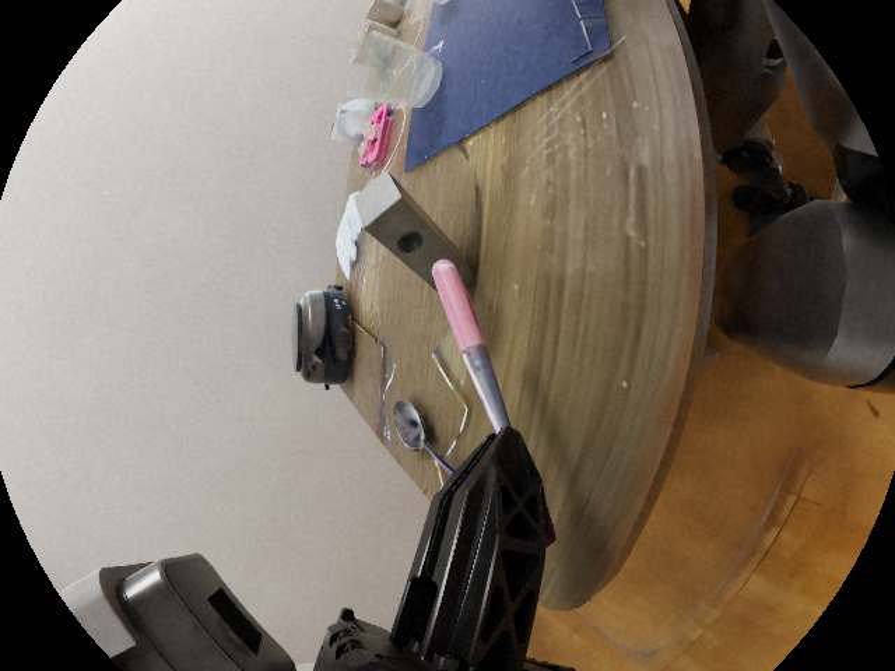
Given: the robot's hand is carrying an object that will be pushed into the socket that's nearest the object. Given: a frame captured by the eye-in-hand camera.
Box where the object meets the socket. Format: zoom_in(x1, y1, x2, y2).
zoom_in(340, 160, 560, 380)
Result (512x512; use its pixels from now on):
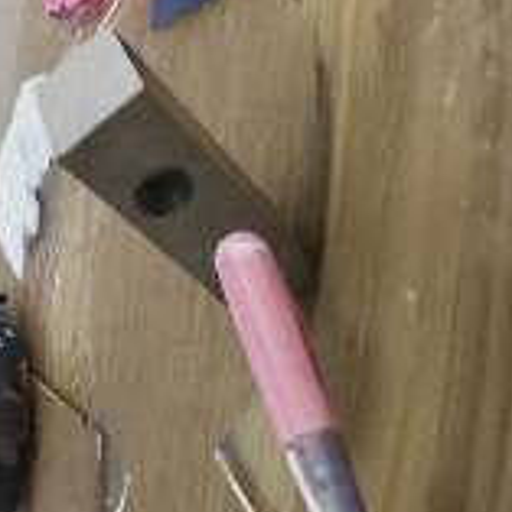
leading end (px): [235, 240]
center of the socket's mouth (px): [164, 192]
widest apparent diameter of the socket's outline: 63 px
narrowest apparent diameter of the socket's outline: 48 px
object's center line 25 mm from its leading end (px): [276, 348]
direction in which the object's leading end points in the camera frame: [-0.29, -0.85, 0.43]
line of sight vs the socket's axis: 39 deg
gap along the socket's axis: 33.3 mm
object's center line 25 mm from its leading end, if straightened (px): [286, 332]
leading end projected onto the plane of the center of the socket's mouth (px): [184, 149]

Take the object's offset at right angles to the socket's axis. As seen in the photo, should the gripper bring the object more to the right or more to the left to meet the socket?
It should bring it more to the left.

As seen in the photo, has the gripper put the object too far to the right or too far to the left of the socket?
It has put it too far to the right.

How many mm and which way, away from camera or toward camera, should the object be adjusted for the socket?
8.3 mm away from the camera.

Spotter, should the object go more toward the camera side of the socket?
No

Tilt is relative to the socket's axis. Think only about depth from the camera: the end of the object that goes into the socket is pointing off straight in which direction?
Toward the camera

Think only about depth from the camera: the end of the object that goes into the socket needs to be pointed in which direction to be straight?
Away from the camera
